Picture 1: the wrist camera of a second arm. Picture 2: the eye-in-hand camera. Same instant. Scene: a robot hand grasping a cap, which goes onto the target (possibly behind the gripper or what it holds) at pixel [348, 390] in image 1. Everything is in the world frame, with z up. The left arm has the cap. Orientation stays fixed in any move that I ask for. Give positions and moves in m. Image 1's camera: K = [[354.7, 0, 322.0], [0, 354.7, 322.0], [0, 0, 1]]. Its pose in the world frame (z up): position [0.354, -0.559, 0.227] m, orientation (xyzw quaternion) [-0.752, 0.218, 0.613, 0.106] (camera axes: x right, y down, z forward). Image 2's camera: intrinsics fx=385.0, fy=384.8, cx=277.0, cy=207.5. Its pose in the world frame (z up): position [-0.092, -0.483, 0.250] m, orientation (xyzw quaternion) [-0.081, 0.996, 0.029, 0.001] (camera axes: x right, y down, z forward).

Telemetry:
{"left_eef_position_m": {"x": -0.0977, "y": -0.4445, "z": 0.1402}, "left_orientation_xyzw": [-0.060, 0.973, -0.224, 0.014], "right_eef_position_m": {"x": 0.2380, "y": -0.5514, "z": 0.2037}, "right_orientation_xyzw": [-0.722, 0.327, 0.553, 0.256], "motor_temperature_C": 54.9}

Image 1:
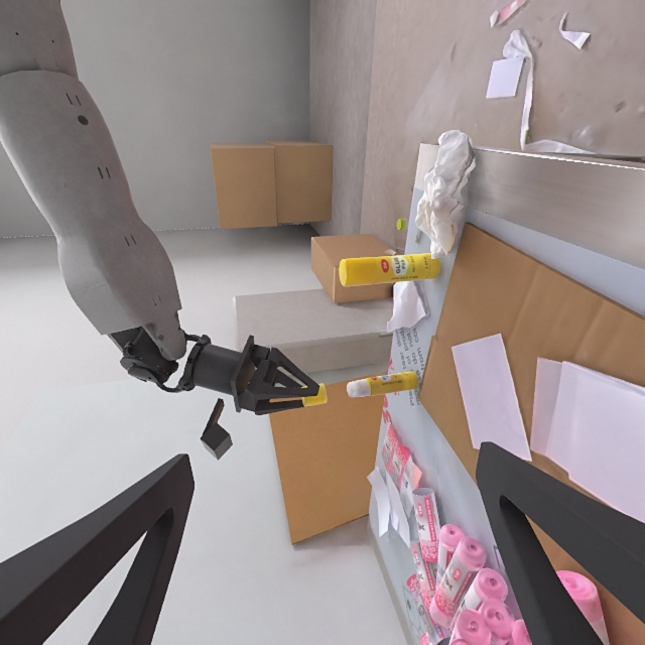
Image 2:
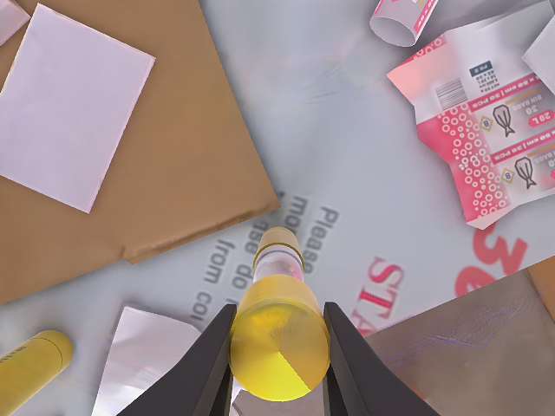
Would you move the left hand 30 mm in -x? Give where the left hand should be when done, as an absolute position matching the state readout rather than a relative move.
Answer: {"x": -0.1277, "y": -0.4445, "z": 0.1402}
